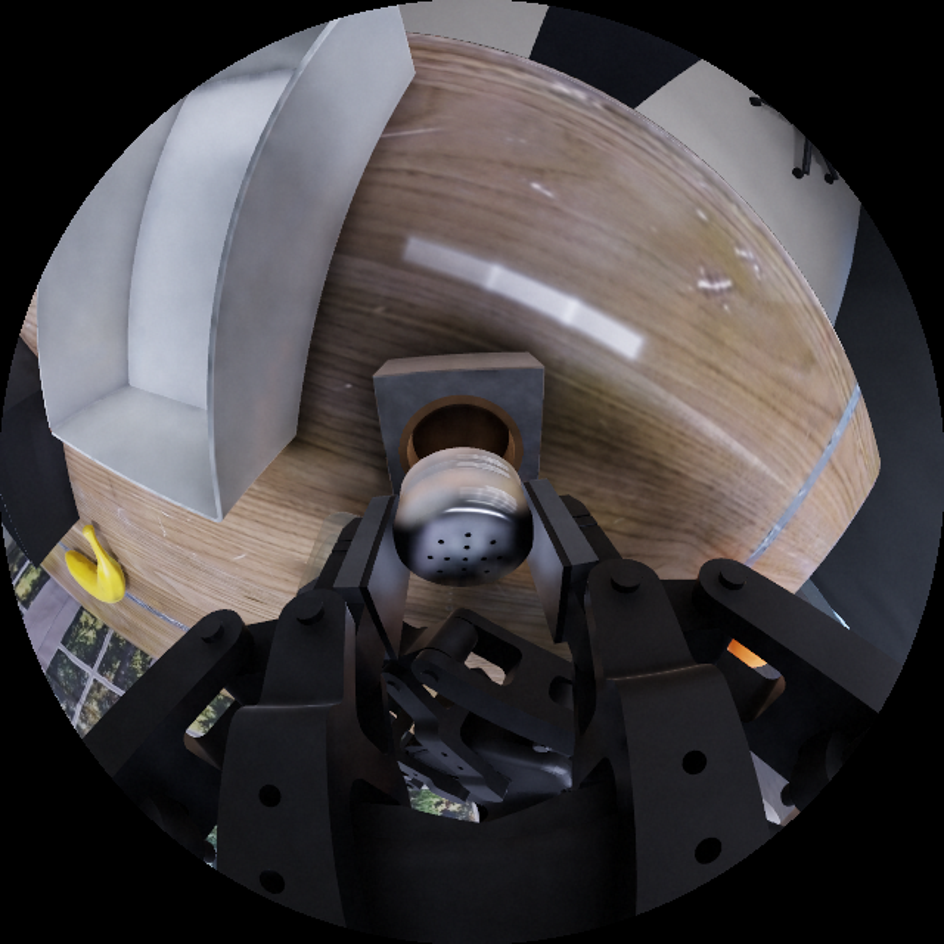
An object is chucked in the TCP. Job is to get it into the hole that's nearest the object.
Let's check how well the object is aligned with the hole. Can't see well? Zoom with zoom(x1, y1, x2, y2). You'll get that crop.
zoom(340, 350, 610, 620)
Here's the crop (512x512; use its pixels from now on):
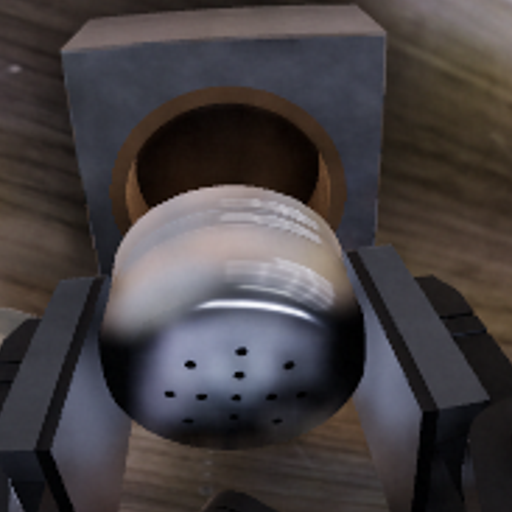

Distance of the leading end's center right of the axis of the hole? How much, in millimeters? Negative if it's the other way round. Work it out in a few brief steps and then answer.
Leading end at (229, 281), hole at (228, 199)
Gap along the axis ≈ 21.9 mm
Pushed straight in, it lands at (227, 208)
Its miss has a component of 1.2 px left
Scale that way ≈ 5.77 px/mm
Offset = 1.2 / 5.77 = 0.2 mm
=> -0.2

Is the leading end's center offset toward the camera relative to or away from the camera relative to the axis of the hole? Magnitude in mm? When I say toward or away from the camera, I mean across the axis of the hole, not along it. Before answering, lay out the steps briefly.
Leading end at (229, 281), hole at (228, 199)
Gap along the axis ≈ 21.9 mm
Pushed straight in, it lands at (227, 208)
Its miss has a component of 8.4 px away from the camera
Scale that way ≈ 5.08 px/mm
Offset = 8.4 / 5.08 = 1.7 mm
=> Away, 1.7 mm

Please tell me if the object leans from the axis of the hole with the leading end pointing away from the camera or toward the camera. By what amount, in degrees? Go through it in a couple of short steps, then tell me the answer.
If it were straight, the object would be seen about 36° from end-on
It's seen about 43° from end-on
Its tail end leans 43 - 36 = 7° away from the camera, so its leading end points toward the camera
=> Toward, 7°
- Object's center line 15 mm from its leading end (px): (234, 361)
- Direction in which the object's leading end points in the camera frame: [-0.07, -0.62, 0.79]
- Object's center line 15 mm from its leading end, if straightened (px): (231, 351)
